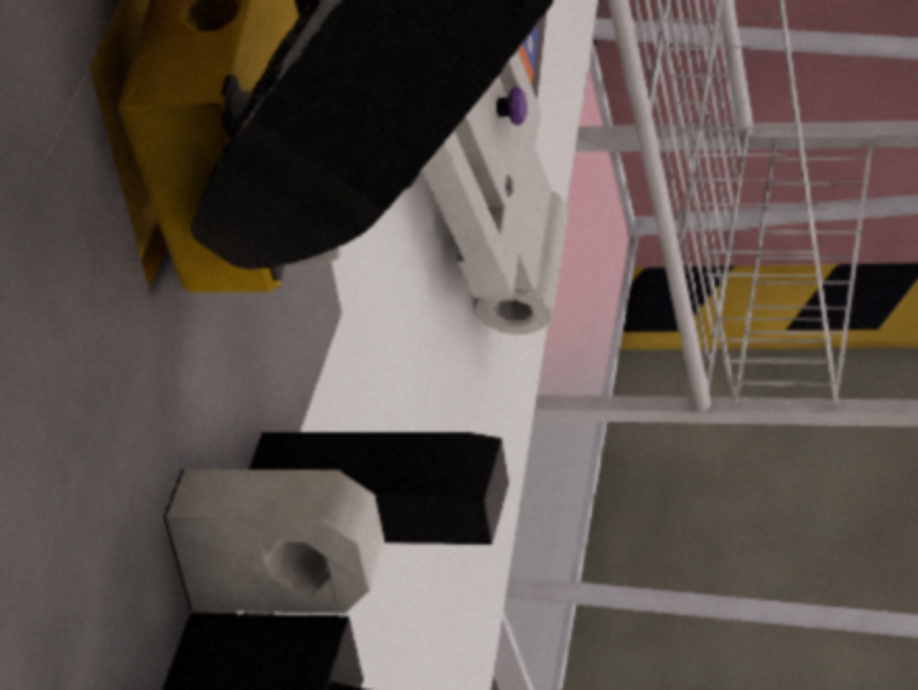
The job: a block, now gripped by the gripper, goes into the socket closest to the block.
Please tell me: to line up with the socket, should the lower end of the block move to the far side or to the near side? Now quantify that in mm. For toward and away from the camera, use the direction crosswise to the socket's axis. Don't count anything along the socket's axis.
1 mm to the near side

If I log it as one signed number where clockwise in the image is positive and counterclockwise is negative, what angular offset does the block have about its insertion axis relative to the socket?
-11°

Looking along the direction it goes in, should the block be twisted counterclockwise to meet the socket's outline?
No.

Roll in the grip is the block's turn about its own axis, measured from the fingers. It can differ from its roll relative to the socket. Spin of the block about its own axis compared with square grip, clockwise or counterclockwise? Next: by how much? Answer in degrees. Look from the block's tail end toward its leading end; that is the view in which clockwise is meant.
12° counterclockwise

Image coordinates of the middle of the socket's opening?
(156, 108)

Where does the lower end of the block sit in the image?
(176, 109)

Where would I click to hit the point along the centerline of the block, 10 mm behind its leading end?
(228, 108)

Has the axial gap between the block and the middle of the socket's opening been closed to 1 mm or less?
No

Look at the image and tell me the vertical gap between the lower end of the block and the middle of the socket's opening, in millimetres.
3

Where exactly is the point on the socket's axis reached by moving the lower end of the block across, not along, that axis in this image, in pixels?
(175, 107)

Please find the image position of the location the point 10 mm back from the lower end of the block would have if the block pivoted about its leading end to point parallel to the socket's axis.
(228, 107)

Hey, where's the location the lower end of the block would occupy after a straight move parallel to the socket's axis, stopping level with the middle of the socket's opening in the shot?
(158, 110)

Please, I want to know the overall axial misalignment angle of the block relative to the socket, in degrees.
1
